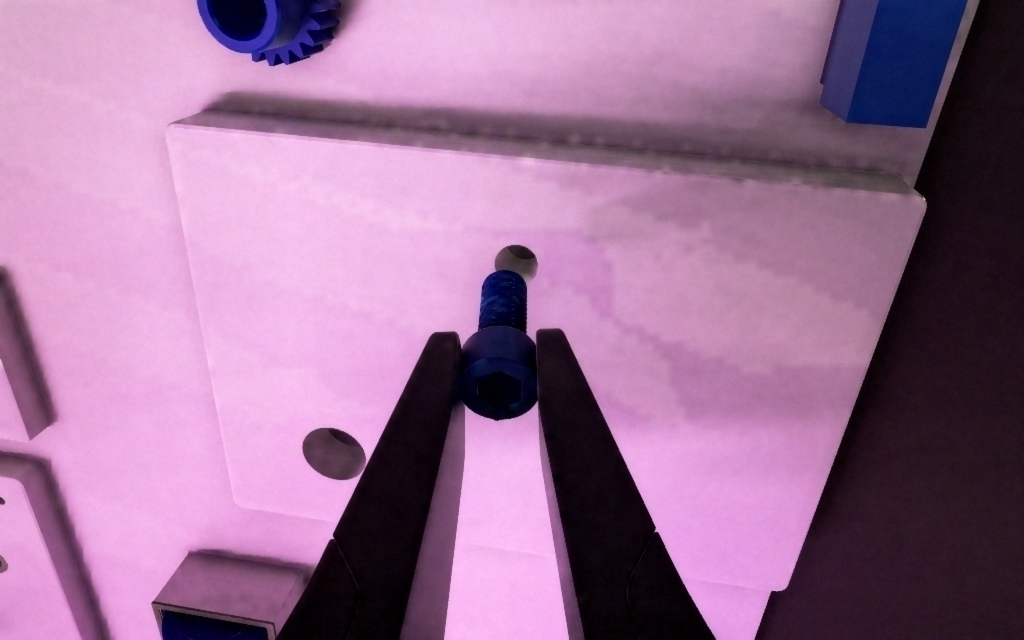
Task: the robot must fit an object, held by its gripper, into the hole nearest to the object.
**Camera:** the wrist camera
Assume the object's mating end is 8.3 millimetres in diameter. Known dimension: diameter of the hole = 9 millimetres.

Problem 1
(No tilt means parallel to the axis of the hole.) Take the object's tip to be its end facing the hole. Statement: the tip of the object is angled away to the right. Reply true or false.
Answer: false
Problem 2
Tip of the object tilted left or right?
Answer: Left
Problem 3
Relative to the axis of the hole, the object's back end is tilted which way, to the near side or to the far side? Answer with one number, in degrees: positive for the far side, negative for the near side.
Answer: 5.1
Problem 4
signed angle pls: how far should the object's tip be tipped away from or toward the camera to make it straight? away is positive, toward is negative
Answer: +5.1°
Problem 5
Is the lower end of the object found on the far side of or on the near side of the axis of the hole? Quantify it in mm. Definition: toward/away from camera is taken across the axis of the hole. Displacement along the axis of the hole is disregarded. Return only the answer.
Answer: 3 mm to the near side
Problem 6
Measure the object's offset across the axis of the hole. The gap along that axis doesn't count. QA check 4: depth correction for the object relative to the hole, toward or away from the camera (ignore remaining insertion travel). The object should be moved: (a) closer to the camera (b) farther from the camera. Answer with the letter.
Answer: b
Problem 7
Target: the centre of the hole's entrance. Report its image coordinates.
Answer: (516,265)
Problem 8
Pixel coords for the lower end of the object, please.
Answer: (504,287)
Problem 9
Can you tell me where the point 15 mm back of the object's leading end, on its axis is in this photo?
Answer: (501,336)
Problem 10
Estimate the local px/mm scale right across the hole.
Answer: 4.8
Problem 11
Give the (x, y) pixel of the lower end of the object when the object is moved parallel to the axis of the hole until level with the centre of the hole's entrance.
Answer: (517,252)
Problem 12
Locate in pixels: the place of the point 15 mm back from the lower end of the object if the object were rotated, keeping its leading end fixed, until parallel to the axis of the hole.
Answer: (490,325)
